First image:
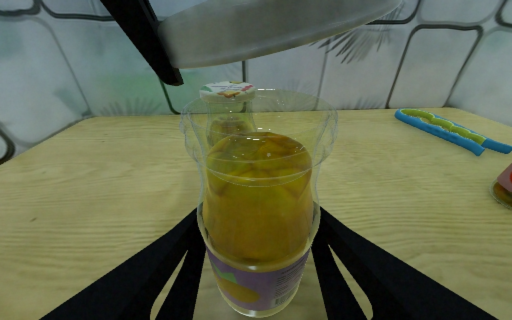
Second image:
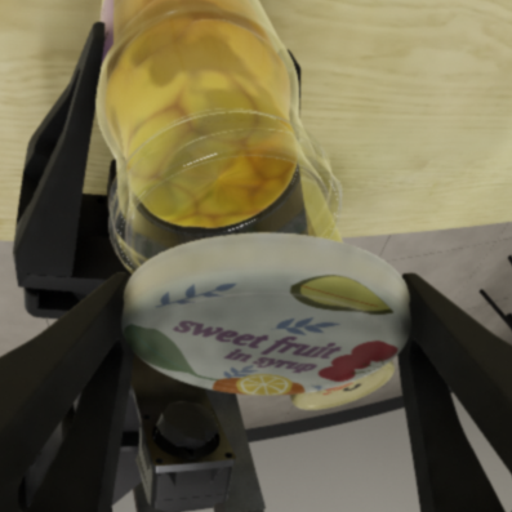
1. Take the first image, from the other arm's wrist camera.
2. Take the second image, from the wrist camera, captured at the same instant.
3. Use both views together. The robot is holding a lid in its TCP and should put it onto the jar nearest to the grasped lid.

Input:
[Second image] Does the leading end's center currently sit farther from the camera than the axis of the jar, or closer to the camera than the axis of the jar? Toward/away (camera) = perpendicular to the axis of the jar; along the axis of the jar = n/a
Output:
Farther

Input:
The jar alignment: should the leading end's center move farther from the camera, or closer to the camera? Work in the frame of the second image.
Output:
Closer

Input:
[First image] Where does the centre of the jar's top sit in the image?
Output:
[258, 103]

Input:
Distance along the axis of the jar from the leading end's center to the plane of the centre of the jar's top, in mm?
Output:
20.7 mm

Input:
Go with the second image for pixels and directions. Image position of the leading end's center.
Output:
[266, 314]

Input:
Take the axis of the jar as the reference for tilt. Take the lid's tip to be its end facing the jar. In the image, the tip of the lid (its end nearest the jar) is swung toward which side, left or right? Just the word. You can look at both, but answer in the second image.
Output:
right

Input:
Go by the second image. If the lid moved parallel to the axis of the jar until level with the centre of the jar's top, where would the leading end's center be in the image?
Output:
[245, 239]

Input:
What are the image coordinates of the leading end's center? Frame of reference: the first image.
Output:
[271, 32]

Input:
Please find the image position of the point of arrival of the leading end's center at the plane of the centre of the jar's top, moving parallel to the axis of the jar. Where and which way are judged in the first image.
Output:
[268, 104]

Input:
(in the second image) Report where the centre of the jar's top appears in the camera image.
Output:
[232, 237]

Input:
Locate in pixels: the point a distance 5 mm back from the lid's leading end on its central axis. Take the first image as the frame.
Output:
[268, 10]

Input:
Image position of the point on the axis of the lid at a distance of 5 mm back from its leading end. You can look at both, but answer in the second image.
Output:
[266, 335]
